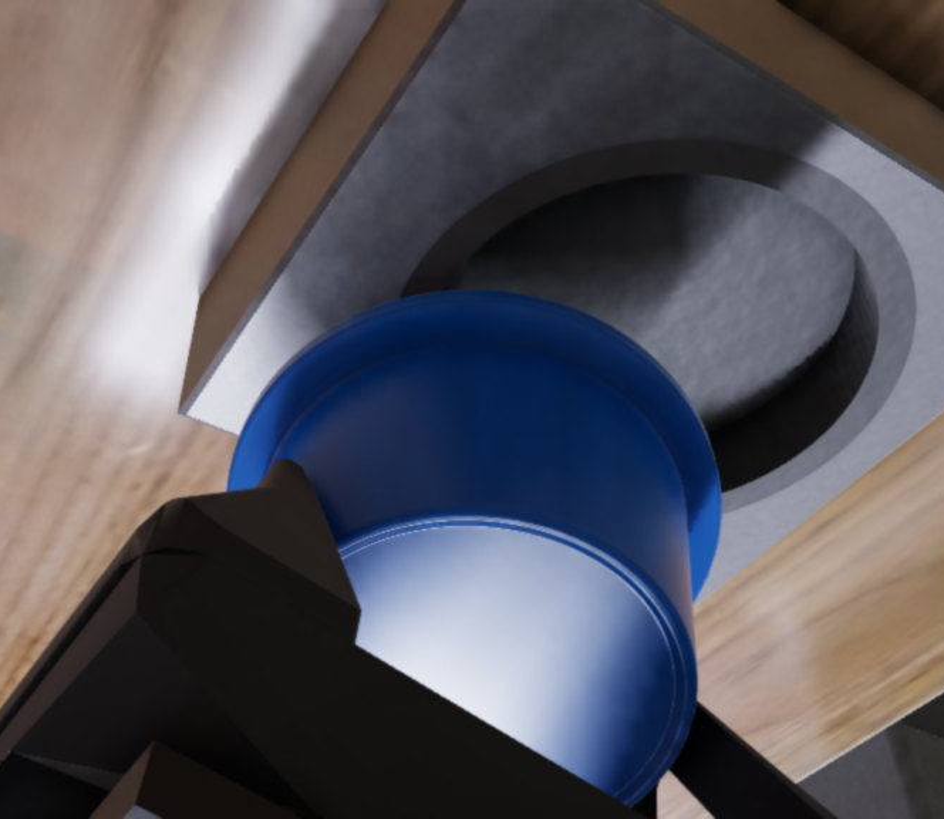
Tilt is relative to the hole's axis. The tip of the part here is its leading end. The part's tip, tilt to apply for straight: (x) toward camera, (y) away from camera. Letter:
x
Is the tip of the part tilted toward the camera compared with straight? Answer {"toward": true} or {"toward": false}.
{"toward": false}
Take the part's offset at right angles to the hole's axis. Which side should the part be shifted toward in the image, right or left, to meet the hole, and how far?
Right, 33.3 mm
